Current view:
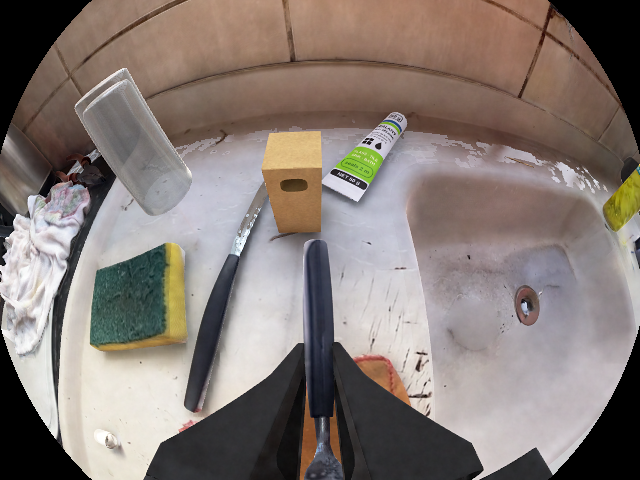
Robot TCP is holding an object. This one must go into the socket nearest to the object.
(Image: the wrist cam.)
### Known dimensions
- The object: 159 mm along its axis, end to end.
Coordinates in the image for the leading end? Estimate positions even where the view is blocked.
(315, 240)
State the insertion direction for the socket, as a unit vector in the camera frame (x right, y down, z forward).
[-0.02, -0.88, 0.48]
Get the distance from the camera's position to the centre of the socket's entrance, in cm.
13.3 cm
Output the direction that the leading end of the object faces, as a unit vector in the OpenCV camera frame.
[-0.03, -0.87, 0.49]
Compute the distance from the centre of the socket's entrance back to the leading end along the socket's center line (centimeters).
3.14 cm
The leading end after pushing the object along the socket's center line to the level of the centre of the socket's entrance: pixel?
(315, 195)
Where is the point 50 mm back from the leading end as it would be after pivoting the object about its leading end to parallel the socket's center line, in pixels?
(317, 337)
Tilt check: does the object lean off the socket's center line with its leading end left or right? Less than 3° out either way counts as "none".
none
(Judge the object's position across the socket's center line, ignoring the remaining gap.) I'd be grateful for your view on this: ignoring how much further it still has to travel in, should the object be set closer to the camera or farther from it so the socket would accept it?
closer
